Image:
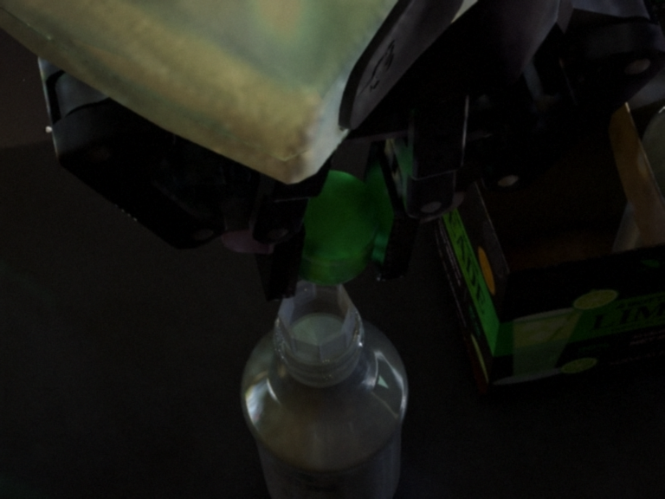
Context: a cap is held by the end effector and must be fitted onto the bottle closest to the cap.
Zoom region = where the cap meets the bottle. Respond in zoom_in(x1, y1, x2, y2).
zoom_in(180, 130, 440, 390)
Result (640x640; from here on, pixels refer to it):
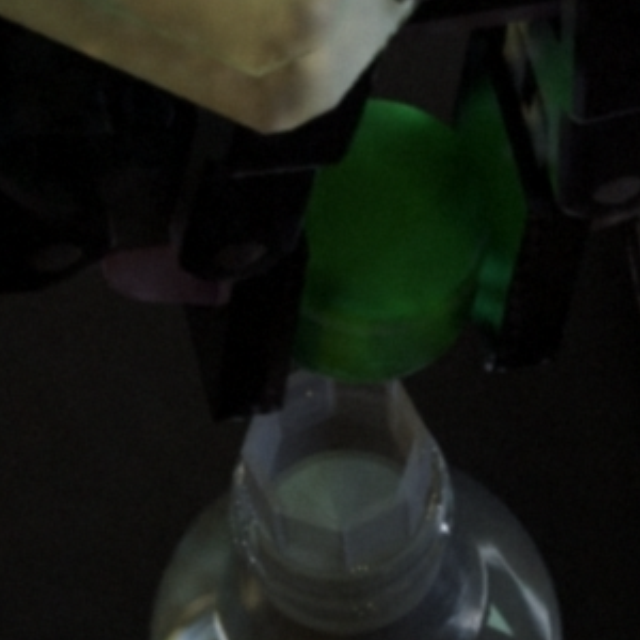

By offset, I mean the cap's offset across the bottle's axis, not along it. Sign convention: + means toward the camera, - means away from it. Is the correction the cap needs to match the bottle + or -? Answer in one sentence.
The correction is +.

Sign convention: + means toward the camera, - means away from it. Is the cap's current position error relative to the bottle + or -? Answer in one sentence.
The error is -.

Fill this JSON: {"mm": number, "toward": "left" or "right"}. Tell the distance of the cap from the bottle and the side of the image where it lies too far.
{"mm": 3.9, "toward": "right"}

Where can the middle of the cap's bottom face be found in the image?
(357,277)

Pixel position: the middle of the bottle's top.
(335,443)

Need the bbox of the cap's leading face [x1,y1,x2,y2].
[238, 171, 474, 385]

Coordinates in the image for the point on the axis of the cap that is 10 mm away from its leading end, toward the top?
(366,235)

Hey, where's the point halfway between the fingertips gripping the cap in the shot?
(357,312)

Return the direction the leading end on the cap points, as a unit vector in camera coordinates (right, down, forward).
[-0.10, 0.42, 0.90]

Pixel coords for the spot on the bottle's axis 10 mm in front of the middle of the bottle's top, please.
(331,409)

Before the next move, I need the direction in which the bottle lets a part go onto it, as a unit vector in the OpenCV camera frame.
[0.03, 0.39, 0.92]

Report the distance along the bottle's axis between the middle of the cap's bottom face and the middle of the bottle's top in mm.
13.3 mm

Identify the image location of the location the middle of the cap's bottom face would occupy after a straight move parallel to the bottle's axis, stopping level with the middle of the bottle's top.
(360,325)
